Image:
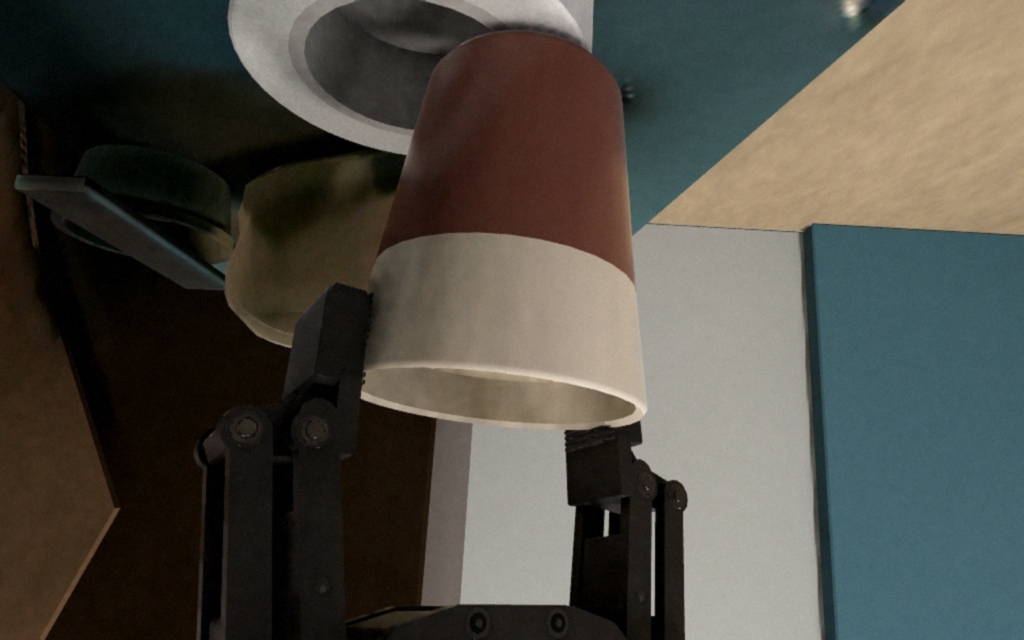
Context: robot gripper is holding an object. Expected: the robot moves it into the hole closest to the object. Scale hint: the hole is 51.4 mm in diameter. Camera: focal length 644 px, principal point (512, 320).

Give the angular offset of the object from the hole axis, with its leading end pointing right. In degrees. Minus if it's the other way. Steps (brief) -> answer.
Leading end at (525, 94)
50 mm back along its center line: (504, 289)
If it were straight, that would be at (514, 294)
The difference has a component of 11.5 px left
At about 4.56 px/mm, that's 11.5 / 4.56 = 2.5 mm
Its tail end leans asin(2.5 / 50) = 3° that way, so its leading end points right
Answer: 3
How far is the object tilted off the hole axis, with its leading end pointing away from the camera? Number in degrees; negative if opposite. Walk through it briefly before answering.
Leading end at (525, 94)
50 mm back along its center line: (504, 289)
If it were straight, that would be at (514, 294)
The difference has a component of 4.0 px towards the camera
At about 1.34 px/mm, that's 4.0 / 1.34 = 3.0 mm
Its tail end leans asin(3.0 / 50) = 3° that way, so its leading end points away from the camera
Answer: 3
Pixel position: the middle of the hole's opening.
(415, 75)
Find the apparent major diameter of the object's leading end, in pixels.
184 px
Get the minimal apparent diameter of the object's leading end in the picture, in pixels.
118 px
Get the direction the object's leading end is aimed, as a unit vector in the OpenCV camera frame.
[0.10, -0.95, 0.30]
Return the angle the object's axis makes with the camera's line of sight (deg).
53°
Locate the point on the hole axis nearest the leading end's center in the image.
(414, 88)
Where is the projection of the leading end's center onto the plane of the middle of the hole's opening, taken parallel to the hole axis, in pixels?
(526, 81)
